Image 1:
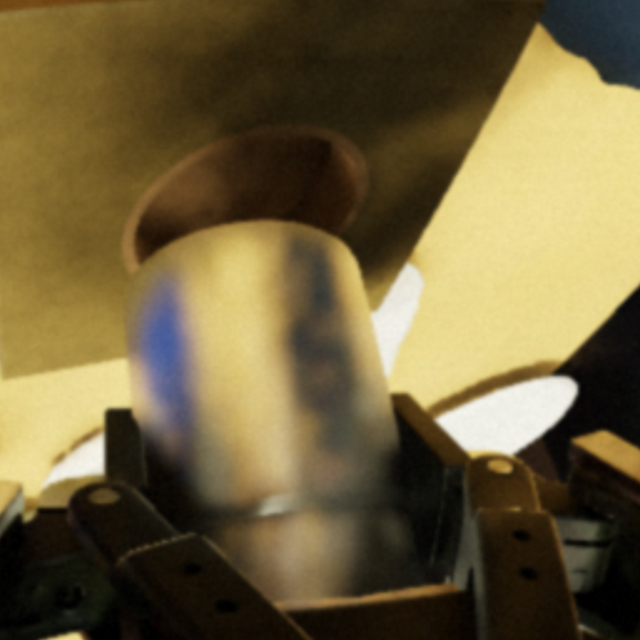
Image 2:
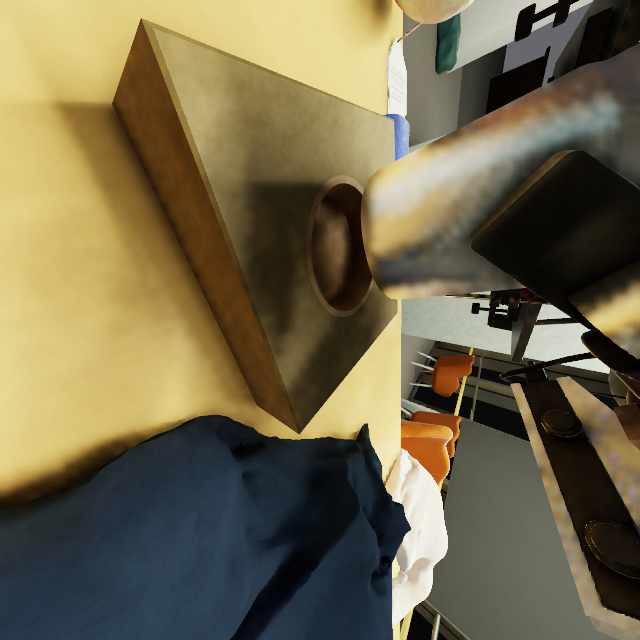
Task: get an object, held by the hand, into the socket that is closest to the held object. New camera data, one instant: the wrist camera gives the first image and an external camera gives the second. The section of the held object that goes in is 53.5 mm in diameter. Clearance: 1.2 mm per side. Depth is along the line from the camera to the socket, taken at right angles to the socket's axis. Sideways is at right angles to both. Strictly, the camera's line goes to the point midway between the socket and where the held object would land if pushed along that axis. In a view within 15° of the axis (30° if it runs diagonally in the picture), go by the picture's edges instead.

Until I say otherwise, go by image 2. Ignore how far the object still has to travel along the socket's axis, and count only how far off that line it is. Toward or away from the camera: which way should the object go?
Toward the camera

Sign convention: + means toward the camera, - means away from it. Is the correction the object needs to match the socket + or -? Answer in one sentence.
The correction is +.

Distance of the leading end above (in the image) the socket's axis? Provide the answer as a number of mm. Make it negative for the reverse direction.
3.5

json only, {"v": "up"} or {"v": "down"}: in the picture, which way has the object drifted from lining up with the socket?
{"v": "up"}

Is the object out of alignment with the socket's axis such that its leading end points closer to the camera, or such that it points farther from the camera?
closer

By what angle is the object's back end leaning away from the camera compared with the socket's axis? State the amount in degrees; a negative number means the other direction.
6

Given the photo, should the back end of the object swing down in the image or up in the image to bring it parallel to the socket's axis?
down

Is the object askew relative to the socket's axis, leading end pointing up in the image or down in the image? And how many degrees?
down, 11 degrees
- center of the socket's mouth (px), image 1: (249, 221)
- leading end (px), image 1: (238, 272)
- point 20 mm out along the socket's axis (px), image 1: (279, 289)
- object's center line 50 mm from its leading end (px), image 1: (272, 491)
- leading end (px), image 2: (380, 242)
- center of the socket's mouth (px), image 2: (350, 252)
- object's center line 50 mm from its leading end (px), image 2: (537, 199)
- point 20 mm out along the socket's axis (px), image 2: (392, 250)
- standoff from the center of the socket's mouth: 12.2 mm
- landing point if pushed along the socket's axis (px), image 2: (357, 244)
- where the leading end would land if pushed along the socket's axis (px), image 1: (220, 230)

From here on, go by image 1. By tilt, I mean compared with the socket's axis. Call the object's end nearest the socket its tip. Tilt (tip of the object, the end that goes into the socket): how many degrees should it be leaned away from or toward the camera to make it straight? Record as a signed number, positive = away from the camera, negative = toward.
5°
